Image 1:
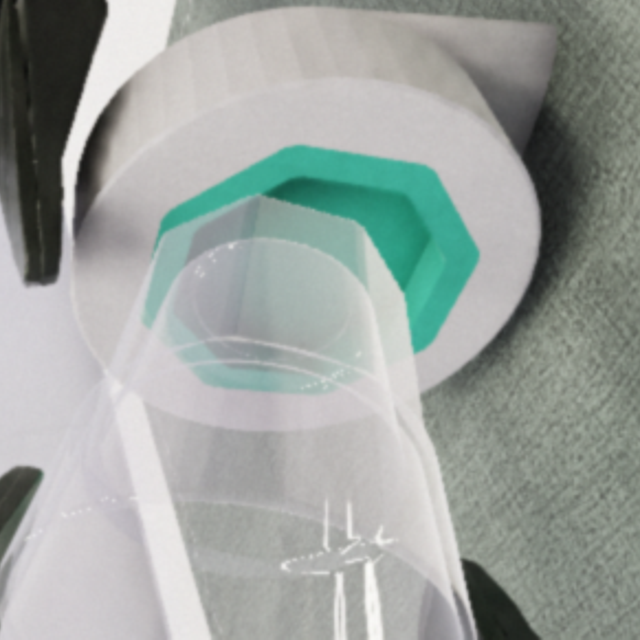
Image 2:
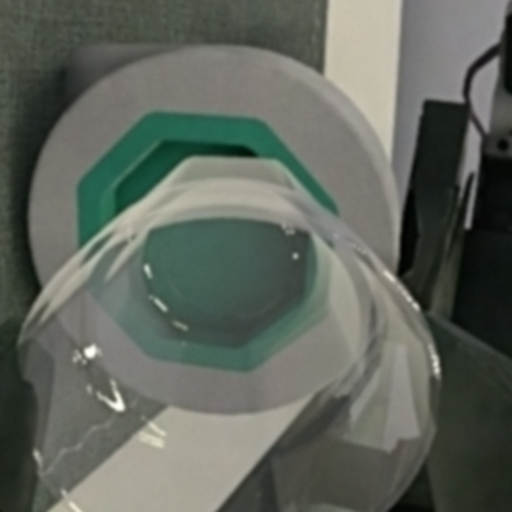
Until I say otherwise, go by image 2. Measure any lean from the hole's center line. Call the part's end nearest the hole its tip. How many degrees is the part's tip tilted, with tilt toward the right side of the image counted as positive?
-13°

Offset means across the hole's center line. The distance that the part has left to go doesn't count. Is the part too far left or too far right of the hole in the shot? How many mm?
Right, 11 mm

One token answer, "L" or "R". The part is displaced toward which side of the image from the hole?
R
